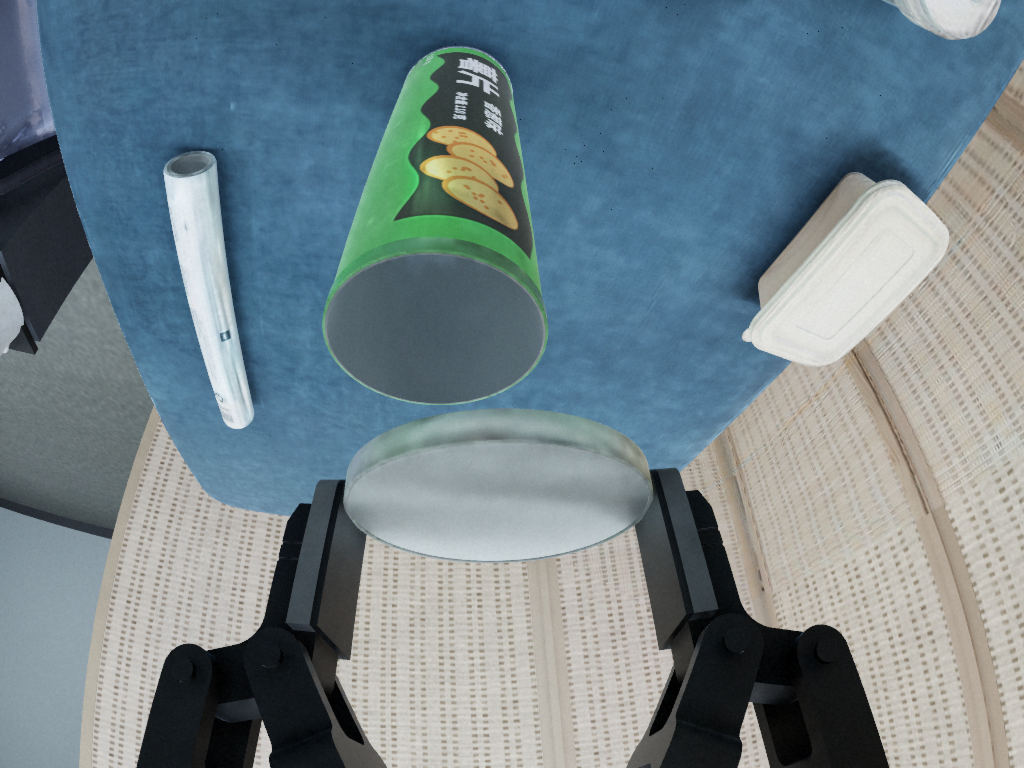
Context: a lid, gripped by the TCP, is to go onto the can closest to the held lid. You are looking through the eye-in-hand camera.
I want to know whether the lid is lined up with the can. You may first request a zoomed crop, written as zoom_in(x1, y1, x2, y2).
zoom_in(230, 10, 820, 600)
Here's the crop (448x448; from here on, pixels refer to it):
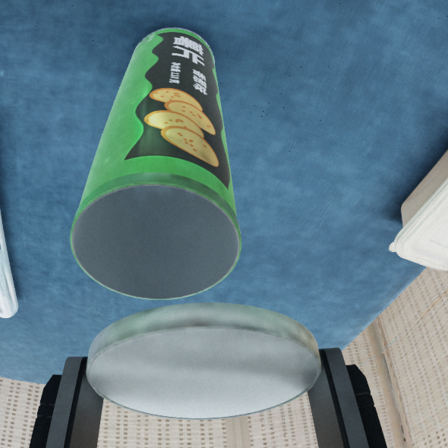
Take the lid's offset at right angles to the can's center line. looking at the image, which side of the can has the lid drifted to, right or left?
right
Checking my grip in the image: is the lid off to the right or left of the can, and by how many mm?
Right, 17 mm
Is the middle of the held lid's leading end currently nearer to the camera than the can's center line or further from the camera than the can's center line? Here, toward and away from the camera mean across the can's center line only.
nearer
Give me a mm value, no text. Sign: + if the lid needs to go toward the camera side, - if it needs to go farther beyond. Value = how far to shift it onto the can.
-5
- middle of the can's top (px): (155, 251)
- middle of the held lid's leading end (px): (203, 366)
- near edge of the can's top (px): (152, 181)
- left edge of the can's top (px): (71, 250)
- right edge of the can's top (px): (241, 252)
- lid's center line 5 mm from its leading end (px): (204, 381)
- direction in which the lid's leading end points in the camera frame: [-0.04, -0.80, 0.60]
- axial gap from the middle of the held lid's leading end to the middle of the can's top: 51 mm
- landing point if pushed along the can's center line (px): (199, 243)
